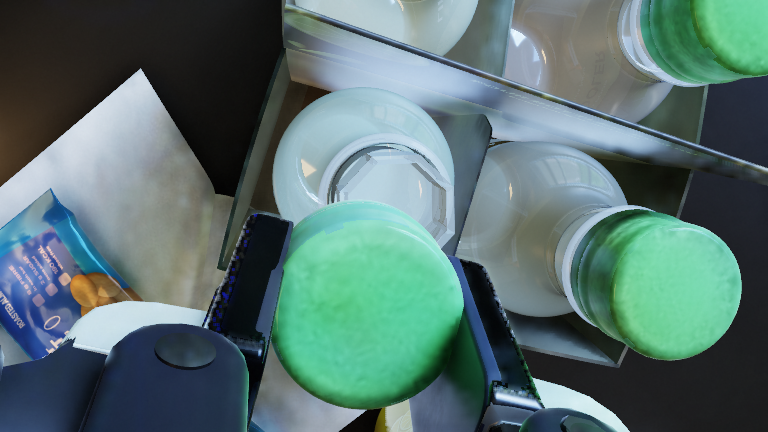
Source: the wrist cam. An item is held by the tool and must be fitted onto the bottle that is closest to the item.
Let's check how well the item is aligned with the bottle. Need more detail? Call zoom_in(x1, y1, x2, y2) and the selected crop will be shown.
zoom_in(270, 50, 600, 380)
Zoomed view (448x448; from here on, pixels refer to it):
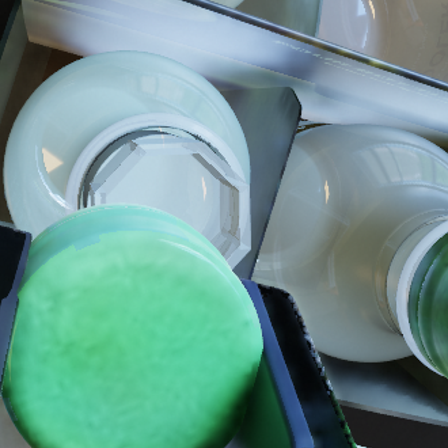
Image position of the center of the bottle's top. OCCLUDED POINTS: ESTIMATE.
[173, 222]
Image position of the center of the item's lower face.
[119, 319]
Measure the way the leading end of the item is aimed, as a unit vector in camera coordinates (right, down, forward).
[-0.11, -0.14, 0.98]
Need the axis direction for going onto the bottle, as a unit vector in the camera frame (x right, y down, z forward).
[-0.11, -0.14, 0.98]
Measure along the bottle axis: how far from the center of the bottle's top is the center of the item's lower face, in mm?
Hard to tell when looking along the axis: roughly 3 to 16 mm. A side view would settle it.
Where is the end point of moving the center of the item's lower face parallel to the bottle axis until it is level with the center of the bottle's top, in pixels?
[111, 292]
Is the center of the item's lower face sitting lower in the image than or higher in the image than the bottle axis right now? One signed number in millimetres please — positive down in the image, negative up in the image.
+9
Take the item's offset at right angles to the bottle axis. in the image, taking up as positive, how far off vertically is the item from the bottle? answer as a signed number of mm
-9 mm
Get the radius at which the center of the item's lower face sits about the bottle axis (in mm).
12 mm
